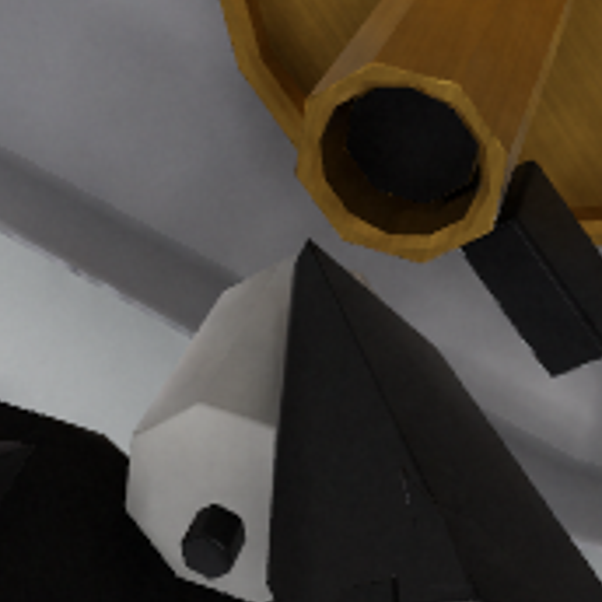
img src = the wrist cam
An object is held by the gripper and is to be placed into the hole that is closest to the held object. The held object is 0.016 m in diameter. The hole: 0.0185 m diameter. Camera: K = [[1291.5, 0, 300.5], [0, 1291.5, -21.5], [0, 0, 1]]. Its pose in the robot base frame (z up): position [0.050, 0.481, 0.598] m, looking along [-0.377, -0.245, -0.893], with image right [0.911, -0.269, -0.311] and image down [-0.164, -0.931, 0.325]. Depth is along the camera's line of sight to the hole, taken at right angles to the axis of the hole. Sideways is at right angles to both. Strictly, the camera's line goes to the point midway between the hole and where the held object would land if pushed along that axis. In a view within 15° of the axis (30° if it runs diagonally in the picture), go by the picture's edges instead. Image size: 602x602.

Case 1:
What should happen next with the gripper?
Move the object 2 mm away from the camera. Then slide it straight in.

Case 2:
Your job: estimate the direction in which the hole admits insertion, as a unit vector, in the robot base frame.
[0.00, 0.00, -1.00]

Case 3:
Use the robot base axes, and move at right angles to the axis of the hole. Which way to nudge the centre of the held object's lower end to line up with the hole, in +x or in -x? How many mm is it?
-x, 2 mm

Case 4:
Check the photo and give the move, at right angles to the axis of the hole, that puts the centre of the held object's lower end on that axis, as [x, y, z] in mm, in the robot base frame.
[-1.9, -1.1, 0.0]

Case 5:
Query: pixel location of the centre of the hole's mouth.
(397, 166)

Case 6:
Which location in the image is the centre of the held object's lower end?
(318, 330)

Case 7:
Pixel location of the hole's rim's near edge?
(434, 97)

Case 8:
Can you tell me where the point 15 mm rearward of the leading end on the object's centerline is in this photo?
(262, 443)

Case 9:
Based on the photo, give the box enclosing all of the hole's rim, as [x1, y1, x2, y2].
[314, 86, 483, 243]

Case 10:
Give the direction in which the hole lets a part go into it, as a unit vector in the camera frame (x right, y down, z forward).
[0.31, -0.32, 0.89]

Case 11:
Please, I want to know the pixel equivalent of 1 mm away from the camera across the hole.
7.8

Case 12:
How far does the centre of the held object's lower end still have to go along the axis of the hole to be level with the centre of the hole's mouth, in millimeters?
34 mm

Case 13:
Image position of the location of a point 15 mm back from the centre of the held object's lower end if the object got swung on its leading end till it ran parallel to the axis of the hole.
(259, 443)

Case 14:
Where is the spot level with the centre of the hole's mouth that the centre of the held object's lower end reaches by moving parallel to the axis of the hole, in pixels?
(410, 155)
